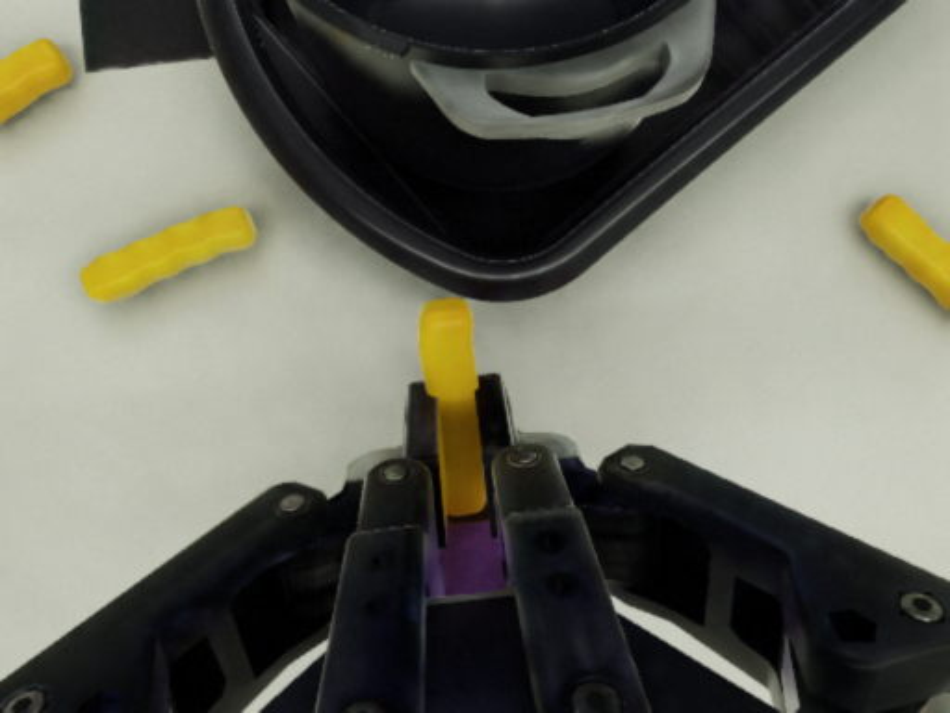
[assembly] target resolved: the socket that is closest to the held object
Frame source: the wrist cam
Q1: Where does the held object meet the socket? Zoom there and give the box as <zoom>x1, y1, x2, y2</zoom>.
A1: <zoom>370, 310, 640, 580</zoom>
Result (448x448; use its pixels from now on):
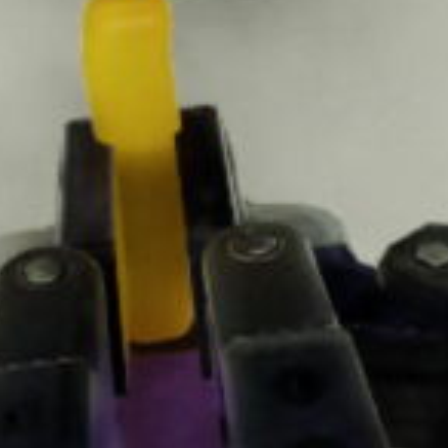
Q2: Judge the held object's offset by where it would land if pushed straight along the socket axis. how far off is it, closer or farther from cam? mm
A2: closer, 4.4 mm
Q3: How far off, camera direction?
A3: 4.4 mm too close to the camera.
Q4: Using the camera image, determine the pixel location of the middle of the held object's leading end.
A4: (155, 327)
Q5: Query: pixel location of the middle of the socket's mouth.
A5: (166, 323)
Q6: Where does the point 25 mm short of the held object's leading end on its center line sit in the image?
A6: (141, 181)
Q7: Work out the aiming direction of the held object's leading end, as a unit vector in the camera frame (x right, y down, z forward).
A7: [0.07, 0.91, 0.42]
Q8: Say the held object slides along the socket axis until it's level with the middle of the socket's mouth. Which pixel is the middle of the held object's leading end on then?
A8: (157, 342)
